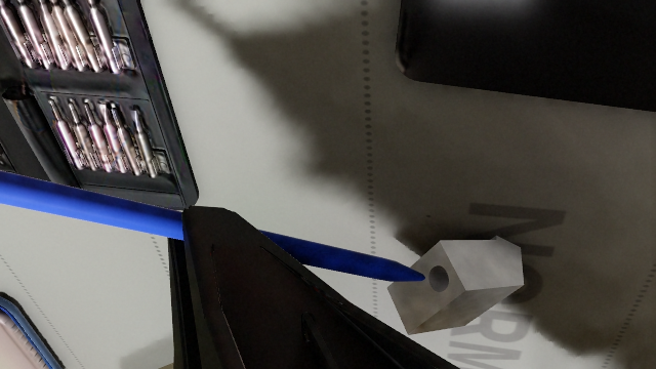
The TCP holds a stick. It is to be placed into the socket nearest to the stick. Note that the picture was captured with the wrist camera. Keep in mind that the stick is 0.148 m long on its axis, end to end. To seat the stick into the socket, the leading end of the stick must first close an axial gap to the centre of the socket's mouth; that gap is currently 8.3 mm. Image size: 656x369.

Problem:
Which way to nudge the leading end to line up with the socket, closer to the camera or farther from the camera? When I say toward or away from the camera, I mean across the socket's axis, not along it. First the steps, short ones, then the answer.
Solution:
Leading end at (424, 277), socket at (438, 278)
Gap along the axis ≈ 8.3 mm
Pushed straight in, it lands at (442, 276)
Its miss has a component of 4.2 px closer to the camera
Scale that way ≈ 2.46 px/mm
Offset = 4.2 / 2.46 = 1.7 mm
So: farther

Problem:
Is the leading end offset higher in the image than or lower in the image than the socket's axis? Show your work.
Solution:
Leading end at (424, 277), socket at (438, 278)
Gap along the axis ≈ 8.3 mm
Pushed straight in, it lands at (442, 276)
Its miss has a component of 2.0 px up in the image
Scale that way ≈ 3.26 px/mm
Offset = 2.0 / 3.26 = 0.6 mm
So: higher

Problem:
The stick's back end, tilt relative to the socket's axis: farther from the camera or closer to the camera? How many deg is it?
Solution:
farther, 4°

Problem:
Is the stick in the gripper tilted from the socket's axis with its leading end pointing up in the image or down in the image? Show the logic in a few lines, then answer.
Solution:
Leading end at (424, 277)
50 mm back along its center line: (277, 246)
If it were straight, that would be at (283, 288)
The difference has a component of 42.3 px up in the image
At about 4.06 px/mm, that's 42.3 / 4.06 = 10.4 mm
Its back end leans asin(10.4 / 50) = 12° that way, so its leading end points down in the image
So: down

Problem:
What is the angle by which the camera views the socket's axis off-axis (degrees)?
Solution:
41°

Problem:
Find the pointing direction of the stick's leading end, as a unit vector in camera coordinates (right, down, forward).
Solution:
[0.84, 0.25, 0.48]

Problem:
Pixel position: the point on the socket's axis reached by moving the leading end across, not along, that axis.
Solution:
(420, 280)
